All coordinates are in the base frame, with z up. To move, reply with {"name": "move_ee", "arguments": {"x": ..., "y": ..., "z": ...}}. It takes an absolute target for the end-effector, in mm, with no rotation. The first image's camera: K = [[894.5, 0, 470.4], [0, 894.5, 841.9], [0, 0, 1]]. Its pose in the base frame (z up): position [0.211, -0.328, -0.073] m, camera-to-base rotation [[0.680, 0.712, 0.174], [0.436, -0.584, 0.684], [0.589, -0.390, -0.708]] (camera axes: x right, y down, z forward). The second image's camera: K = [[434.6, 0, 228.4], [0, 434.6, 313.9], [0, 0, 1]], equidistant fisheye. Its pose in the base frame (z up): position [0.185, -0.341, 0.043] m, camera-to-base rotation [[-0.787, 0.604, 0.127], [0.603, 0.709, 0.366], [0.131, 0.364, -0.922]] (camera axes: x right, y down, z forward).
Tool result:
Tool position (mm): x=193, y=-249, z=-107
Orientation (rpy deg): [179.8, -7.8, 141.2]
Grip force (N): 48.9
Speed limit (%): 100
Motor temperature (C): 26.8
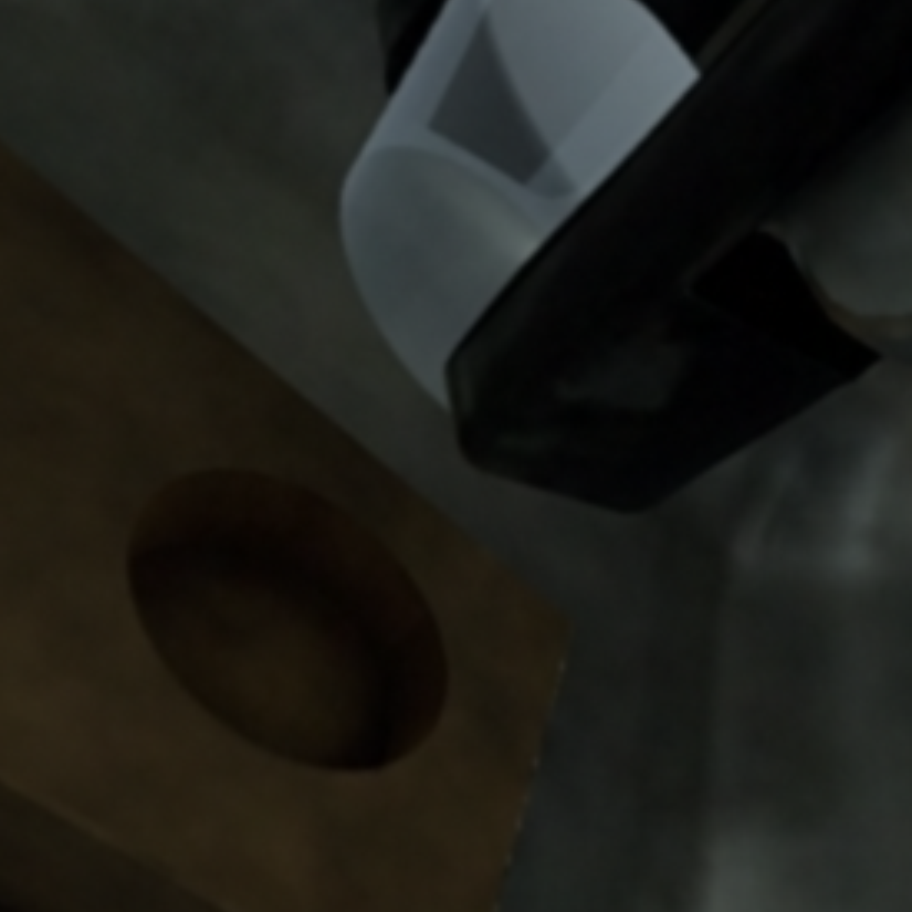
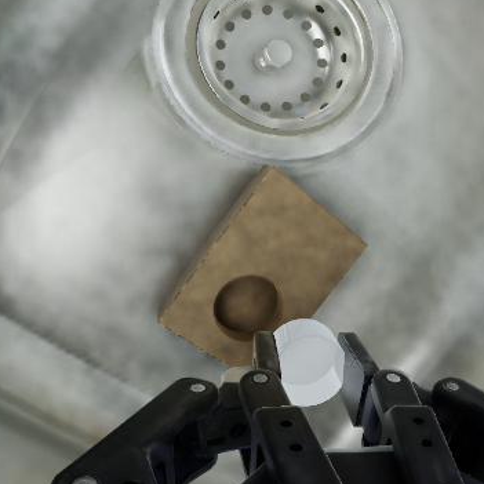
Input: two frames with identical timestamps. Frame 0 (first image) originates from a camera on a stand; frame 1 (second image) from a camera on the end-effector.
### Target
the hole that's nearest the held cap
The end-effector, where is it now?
x=193, y=-249, z=-107
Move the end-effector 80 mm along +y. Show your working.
Now at x=193, y=-249, z=-107
Move by x=0, y=80, z=0
x: 193 + 0 = 193
y: -249 + 80 = -169
z: -107 + 0 = -107
Answer: {"name": "move_ee", "arguments": {"x": 193, "y": -169, "z": -107}}
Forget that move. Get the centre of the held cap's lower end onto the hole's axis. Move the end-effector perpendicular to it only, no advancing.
{"name": "move_ee", "arguments": {"x": 200, "y": -269, "z": -107}}
